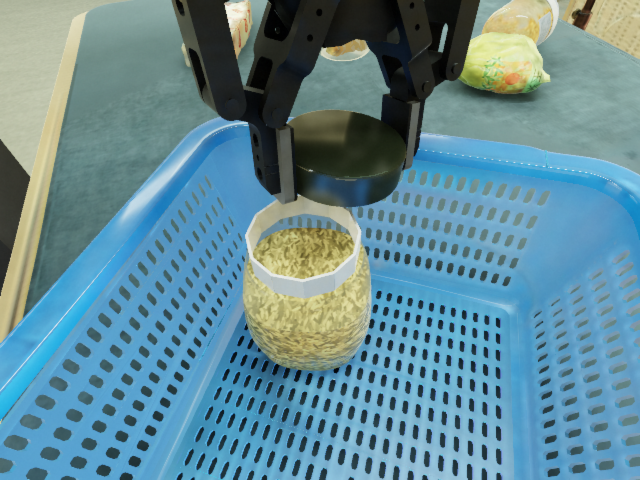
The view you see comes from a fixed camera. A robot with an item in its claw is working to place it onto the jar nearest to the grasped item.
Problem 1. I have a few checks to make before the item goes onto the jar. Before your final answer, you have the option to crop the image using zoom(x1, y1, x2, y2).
zoom(220, 50, 560, 390)
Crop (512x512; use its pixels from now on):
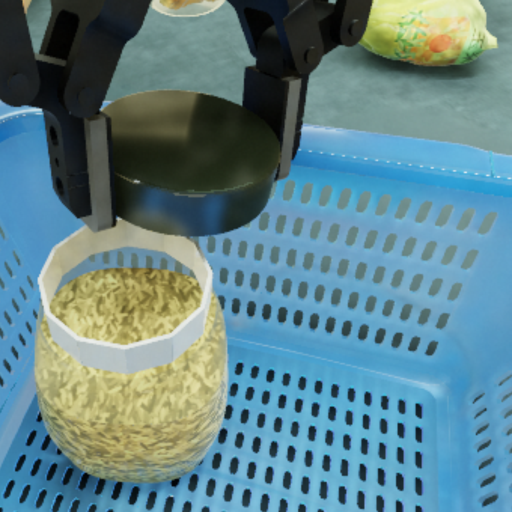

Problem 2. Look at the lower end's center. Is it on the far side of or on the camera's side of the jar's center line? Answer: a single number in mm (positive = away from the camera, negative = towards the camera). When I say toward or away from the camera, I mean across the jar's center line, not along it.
35

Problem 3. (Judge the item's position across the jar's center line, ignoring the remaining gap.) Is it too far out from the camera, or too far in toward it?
Too far out from the camera, 35 mm.

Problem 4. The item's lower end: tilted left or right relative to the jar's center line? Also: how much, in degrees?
Left, 7°

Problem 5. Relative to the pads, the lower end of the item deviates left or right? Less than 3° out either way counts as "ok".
ok

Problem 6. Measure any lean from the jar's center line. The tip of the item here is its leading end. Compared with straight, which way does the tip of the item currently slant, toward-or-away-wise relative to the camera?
Toward the camera

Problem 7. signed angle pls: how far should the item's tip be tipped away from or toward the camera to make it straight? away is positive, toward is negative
+4°

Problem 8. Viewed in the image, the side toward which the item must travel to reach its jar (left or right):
Left

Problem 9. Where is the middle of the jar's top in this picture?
(125, 276)

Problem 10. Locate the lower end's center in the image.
(179, 178)

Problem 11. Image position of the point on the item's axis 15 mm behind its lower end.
(184, 141)

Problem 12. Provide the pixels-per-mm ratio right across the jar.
3.0

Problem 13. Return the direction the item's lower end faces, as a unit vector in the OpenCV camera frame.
[-0.08, 0.70, 0.71]

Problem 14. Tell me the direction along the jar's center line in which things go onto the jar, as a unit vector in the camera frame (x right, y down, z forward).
[0.03, 0.64, 0.76]

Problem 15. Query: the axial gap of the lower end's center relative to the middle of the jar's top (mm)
11 mm

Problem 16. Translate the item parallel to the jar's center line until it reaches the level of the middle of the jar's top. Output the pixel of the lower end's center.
(179, 202)
